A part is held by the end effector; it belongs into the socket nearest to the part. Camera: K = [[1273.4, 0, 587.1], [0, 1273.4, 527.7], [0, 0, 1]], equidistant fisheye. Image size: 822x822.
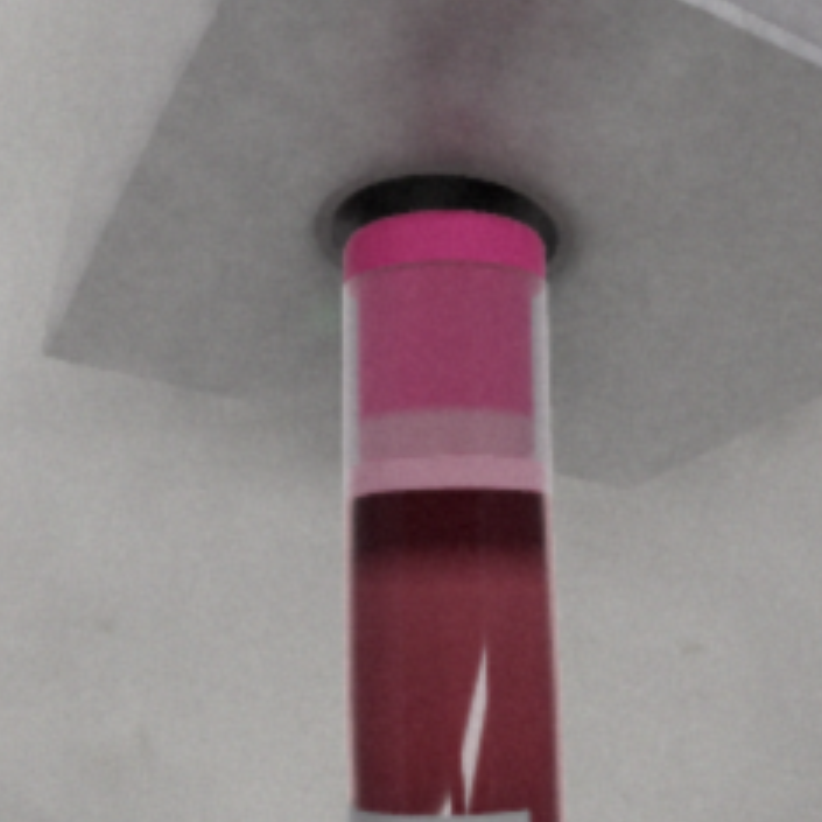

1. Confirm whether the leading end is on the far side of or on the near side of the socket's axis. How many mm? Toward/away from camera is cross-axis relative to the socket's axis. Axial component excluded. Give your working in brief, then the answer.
Leading end at (444, 237), socket at (443, 237)
Gap along the axis ≈ 2.6 mm
Pushed straight in, it lands at (447, 193)
Its miss has a component of 44.8 px to the near side
Scale that way ≈ 10.27 px/mm
Offset = 44.8 / 10.27 = 4.4 mm
Final answer: 4.4 mm to the near side
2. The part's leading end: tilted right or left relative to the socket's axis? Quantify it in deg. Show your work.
Leading end at (444, 237)
20 mm back along its center line: (451, 651)
If it were straight, that would be at (419, 639)
The difference has a component of 34.3 px right
At about 22.19 px/mm, that's 34.3 / 22.19 = 1.5 mm
Its tail end leans asin(1.5 / 20) = 4° that way, so its leading end points left
Final answer: 4 deg left
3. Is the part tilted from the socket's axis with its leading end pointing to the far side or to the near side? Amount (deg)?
14 deg to the near side
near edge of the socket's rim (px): (448, 174)
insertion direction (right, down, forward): [0.01, -0.95, 0.31]
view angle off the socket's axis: 59 deg
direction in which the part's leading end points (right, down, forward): [-0.03, -1.00, 0.07]
